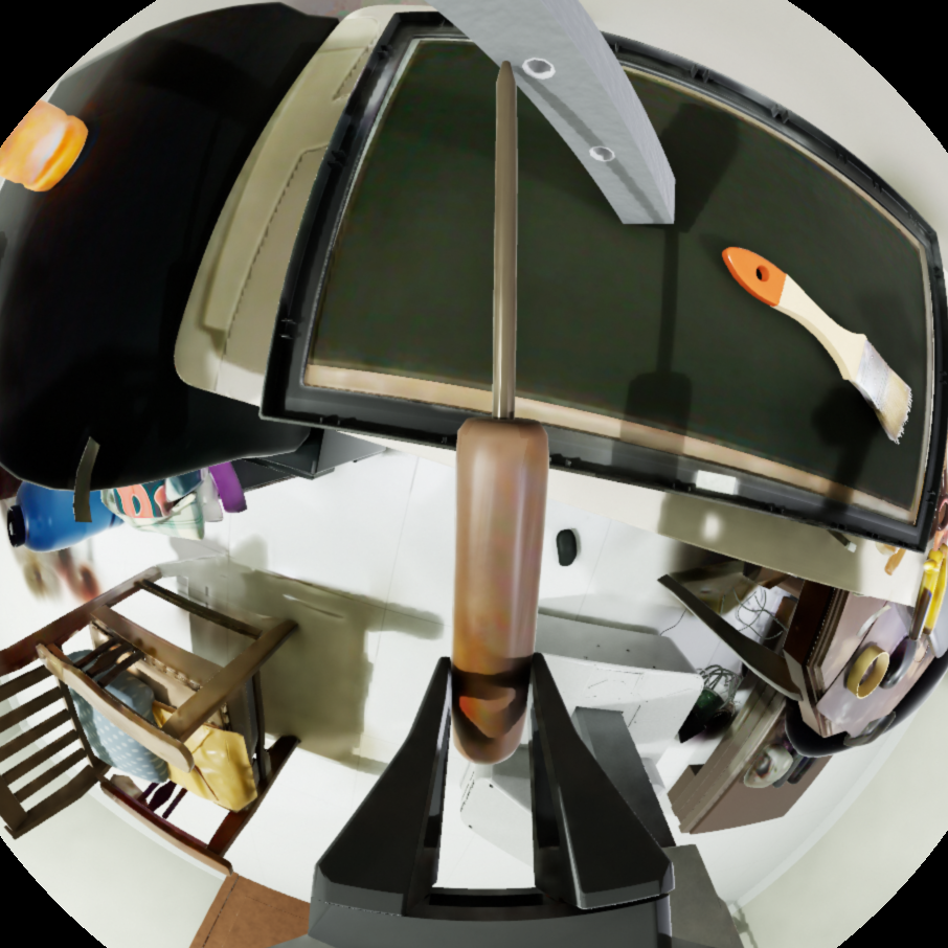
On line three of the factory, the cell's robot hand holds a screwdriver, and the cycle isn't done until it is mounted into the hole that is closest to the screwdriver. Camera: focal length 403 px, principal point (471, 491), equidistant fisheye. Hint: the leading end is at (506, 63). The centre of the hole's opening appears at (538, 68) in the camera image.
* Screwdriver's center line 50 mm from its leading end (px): (506, 199)
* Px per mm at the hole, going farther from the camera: 2.3
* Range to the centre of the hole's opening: 13.9 cm
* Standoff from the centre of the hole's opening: 1.6 mm
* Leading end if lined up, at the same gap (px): (538, 71)
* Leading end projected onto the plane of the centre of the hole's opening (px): (506, 60)
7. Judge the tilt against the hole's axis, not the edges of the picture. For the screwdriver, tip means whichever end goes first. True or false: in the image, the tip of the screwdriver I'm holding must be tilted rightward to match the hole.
True
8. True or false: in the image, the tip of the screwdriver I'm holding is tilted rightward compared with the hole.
False
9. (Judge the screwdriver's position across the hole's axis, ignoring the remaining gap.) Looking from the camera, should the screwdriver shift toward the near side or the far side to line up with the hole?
Far side
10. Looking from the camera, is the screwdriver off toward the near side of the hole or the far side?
Near side
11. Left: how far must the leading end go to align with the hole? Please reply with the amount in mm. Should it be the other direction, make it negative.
-9.3
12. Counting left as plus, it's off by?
9.3 mm
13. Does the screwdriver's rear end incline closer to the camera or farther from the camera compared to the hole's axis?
Farther
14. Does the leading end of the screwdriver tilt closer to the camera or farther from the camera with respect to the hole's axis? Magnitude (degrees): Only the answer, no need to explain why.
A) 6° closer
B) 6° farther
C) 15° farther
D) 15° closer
A
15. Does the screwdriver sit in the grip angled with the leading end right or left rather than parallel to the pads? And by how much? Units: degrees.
Right, 1°
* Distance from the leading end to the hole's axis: 9.4 mm
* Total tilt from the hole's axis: 12°
